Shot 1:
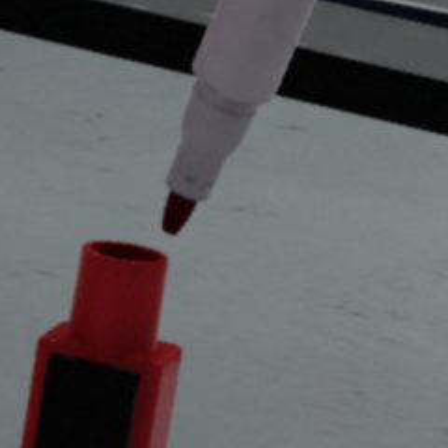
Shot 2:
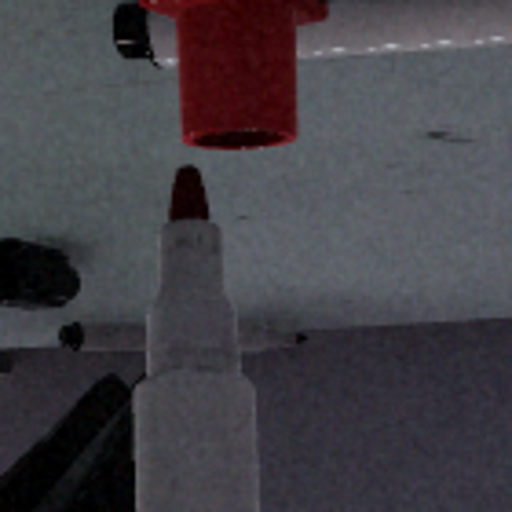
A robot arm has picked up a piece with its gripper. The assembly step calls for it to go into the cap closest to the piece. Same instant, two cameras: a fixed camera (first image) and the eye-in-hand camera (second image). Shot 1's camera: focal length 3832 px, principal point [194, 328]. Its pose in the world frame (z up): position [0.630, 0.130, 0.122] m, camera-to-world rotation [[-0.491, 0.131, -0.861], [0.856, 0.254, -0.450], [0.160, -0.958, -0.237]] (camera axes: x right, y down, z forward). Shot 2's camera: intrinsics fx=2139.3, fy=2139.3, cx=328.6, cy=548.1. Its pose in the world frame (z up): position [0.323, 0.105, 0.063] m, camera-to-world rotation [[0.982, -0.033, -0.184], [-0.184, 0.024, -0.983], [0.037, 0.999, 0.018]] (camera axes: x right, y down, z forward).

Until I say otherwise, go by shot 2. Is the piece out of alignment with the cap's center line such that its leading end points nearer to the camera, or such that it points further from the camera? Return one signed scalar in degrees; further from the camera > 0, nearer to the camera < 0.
17
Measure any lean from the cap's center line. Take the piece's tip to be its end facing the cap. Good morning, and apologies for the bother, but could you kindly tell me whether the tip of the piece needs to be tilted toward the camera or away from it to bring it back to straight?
Toward
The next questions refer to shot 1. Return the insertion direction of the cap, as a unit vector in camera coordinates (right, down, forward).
[-0.16, 0.96, 0.24]
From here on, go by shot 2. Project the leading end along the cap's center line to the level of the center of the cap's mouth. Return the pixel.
[186, 137]
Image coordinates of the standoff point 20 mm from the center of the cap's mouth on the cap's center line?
[249, 394]
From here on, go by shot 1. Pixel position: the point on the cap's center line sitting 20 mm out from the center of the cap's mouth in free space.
[155, 66]
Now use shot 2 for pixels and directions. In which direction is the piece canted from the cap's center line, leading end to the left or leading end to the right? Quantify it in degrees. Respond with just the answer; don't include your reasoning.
0 degrees
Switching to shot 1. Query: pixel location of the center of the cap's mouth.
[125, 251]
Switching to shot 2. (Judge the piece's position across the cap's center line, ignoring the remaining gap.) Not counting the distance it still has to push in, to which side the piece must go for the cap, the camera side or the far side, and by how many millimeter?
To the far side, 2 mm.
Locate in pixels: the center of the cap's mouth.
[239, 139]
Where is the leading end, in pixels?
[187, 168]
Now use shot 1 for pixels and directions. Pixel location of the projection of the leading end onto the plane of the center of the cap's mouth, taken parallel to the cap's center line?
[165, 254]
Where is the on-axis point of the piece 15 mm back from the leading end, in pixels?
[220, 109]
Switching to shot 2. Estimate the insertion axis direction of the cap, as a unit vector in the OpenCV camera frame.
[-0.04, -1.00, -0.02]
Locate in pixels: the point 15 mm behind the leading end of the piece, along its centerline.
[193, 350]
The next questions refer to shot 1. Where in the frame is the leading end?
[168, 232]
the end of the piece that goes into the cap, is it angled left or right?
left
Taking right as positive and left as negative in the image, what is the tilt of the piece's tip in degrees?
-13°
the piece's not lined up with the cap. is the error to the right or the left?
to the right
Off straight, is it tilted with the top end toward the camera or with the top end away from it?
Top toward
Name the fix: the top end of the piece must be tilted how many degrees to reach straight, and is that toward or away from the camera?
11 degrees away from the camera
